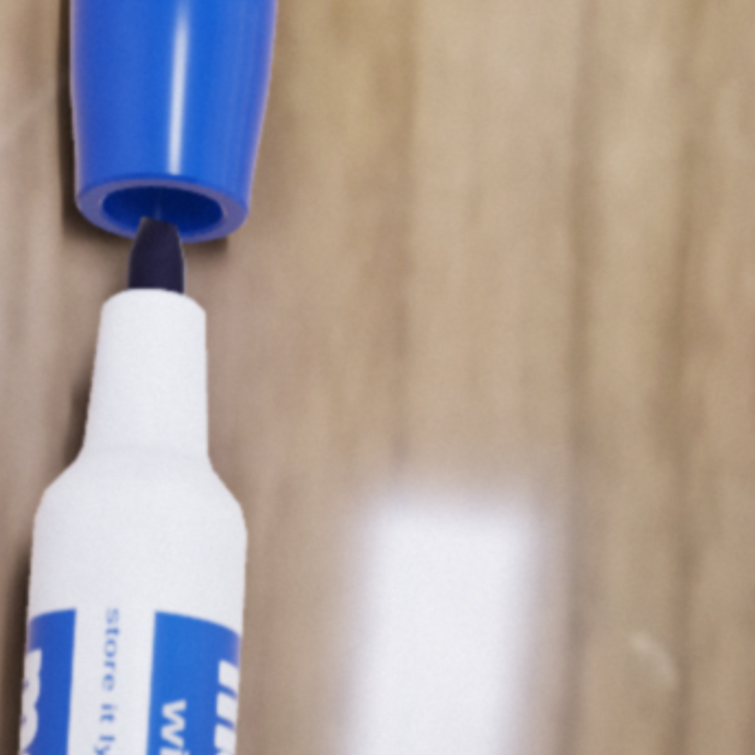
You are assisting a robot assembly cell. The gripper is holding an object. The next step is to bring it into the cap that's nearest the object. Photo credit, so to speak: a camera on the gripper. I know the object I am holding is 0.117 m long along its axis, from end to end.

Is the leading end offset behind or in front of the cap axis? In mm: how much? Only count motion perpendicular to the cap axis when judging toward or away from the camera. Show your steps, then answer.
Leading end at (153, 210), cap at (162, 212)
Gap along the axis ≈ 2.1 mm
Pushed straight in, it lands at (155, 185)
Its miss has a component of 25.9 px toward the viewer
Scale that way ≈ 4.51 px/mm
Offset = 25.9 / 4.51 = 5.7 mm
Answer: 5.7 mm in front
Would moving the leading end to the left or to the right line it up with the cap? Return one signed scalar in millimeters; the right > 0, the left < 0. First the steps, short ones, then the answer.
Leading end at (153, 210), cap at (162, 212)
Gap along the axis ≈ 2.1 mm
Pushed straight in, it lands at (155, 185)
Its miss has a component of 8.7 px to the left
Scale that way ≈ 11.55 px/mm
Offset = 8.7 / 11.55 = 0.8 mm
Answer: 0.8
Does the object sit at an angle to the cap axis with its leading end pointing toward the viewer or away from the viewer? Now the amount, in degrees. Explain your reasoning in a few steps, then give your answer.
If it were straight, the object would be seen about 69° from end-on
It's seen about 66° from end-on
Its back end leans 69 - 66 = 3° toward the viewer, so its leading end points away from the viewer
Answer: 3 degrees away
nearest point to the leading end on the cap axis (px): (160, 236)
